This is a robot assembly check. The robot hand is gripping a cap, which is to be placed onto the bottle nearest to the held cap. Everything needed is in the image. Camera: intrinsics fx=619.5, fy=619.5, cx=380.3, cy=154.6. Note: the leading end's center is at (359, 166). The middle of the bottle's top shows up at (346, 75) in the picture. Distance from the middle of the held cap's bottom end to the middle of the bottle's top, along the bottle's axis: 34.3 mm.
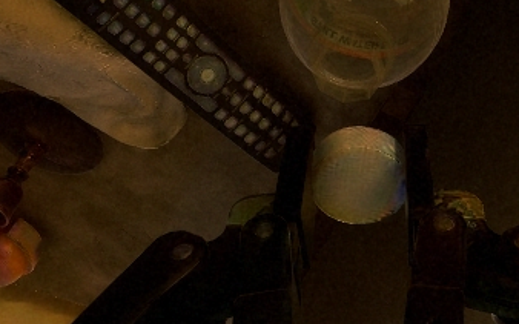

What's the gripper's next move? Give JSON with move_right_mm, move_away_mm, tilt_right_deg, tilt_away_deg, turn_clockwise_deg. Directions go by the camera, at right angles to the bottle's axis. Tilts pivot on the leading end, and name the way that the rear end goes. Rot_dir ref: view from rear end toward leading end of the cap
{"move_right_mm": -9.7, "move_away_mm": -5.6, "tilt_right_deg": -5, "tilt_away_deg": 9, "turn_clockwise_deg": 0}
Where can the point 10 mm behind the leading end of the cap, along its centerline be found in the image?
(359, 187)
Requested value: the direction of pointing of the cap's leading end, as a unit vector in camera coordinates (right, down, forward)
[-0.01, -0.59, 0.81]
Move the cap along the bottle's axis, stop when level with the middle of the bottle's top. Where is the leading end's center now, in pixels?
(372, 94)
